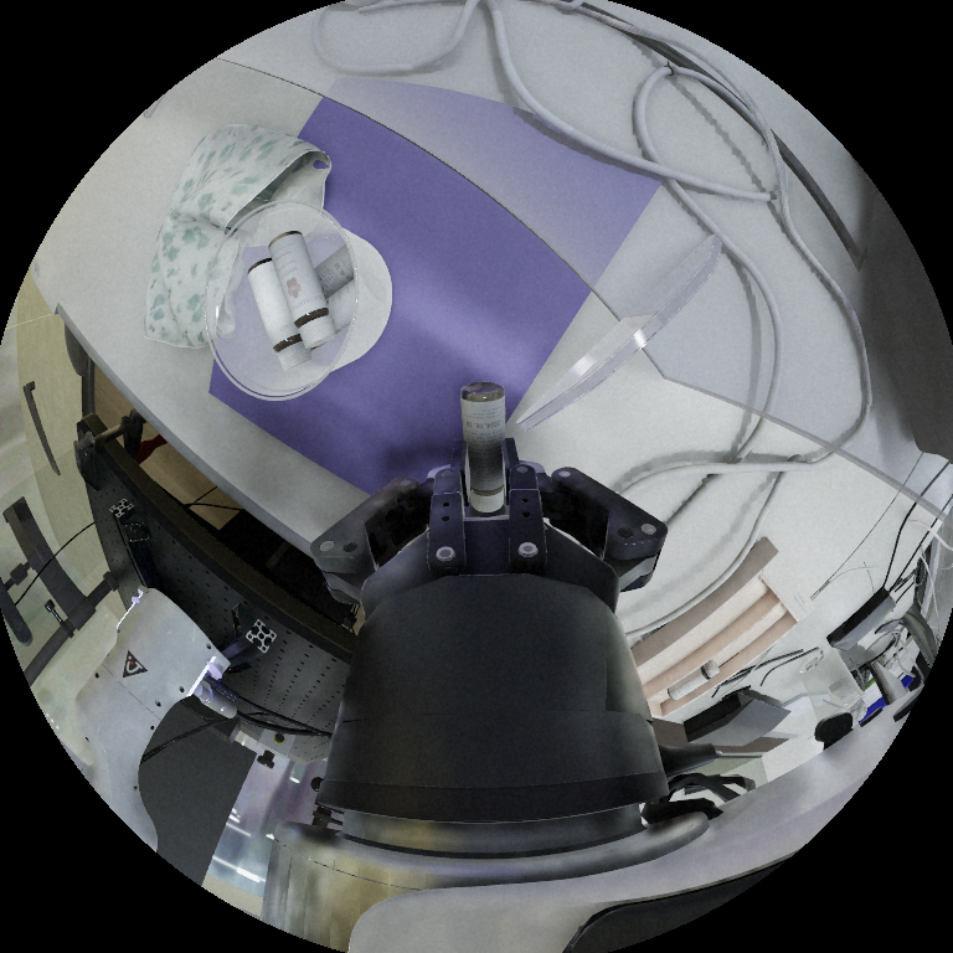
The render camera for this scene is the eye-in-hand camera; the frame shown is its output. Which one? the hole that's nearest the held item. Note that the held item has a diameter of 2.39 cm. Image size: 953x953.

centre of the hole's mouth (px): (486, 510)
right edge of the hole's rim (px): (505, 509)
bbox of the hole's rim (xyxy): [468, 500, 505, 520]
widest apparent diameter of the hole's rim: 38 px
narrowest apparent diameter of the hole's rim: 20 px
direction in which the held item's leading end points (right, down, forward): [0.05, 0.83, 0.56]
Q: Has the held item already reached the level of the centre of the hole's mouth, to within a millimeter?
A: no
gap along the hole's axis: 0.0054 m
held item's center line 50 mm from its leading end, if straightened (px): (484, 429)
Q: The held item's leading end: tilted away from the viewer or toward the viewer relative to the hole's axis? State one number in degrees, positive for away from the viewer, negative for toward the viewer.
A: +8
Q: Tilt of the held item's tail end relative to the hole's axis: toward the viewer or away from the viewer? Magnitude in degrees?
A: toward, 8°
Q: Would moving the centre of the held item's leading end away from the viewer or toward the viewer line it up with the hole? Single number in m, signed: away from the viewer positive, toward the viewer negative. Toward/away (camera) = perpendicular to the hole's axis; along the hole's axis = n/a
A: -0.0006
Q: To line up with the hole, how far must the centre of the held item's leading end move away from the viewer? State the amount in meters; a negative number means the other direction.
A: -0.0006
